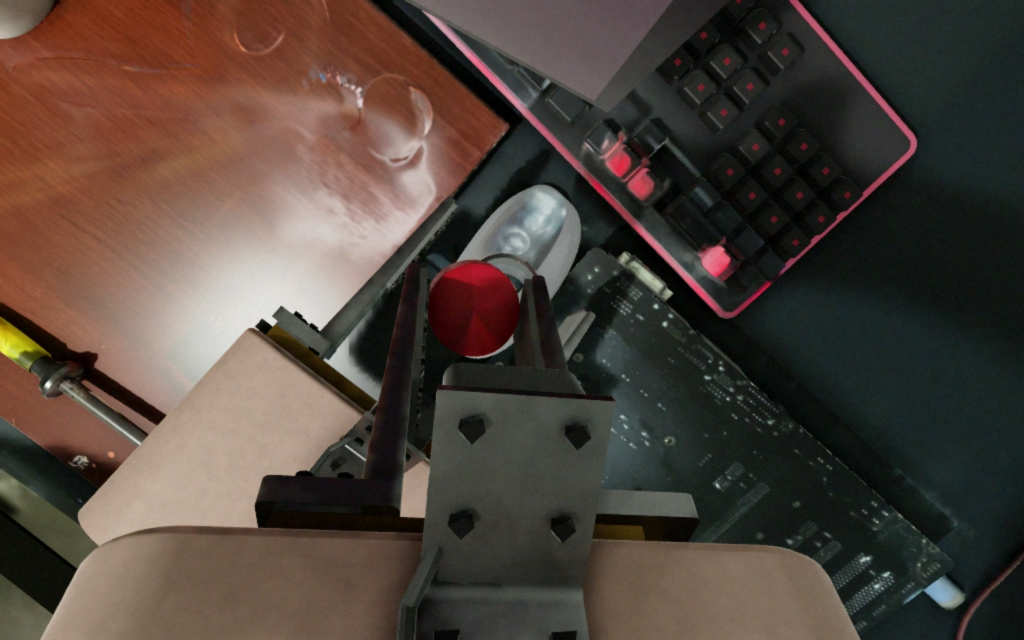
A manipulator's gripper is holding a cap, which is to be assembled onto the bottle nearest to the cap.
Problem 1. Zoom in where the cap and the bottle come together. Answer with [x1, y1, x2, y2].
[330, 170, 560, 400]
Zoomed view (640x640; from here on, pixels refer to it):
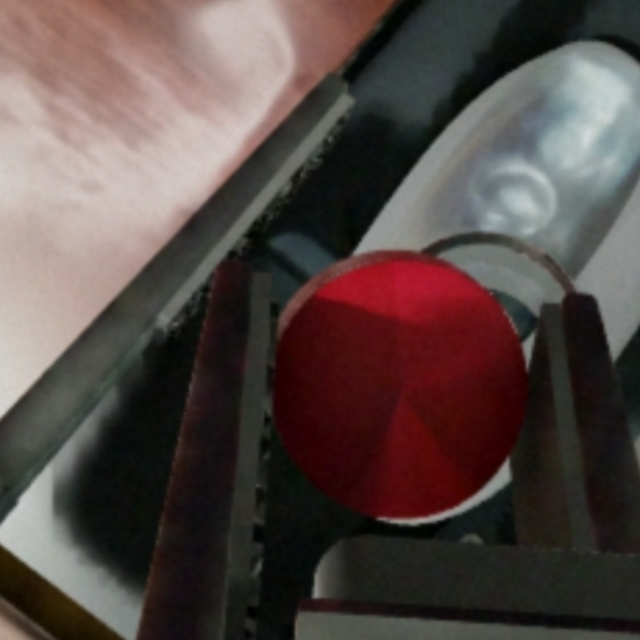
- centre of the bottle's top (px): (476, 362)
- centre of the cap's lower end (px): (392, 373)
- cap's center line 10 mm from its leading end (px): (397, 383)
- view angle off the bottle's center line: 11°
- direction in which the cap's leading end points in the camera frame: [-0.12, -0.14, 0.98]
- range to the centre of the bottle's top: 22.2 cm

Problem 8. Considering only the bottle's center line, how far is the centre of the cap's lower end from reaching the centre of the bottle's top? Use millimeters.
Hard to tell from nearly end-on: roughly 0 to 14 mm. A look from the side would settle it.
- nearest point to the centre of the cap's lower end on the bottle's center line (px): (474, 370)
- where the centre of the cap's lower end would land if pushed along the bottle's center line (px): (396, 365)

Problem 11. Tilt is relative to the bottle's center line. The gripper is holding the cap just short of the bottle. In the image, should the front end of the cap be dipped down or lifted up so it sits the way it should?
up

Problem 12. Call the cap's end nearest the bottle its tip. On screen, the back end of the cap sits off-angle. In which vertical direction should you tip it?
Down

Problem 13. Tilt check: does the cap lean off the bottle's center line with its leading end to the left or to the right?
left
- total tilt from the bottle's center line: 9°
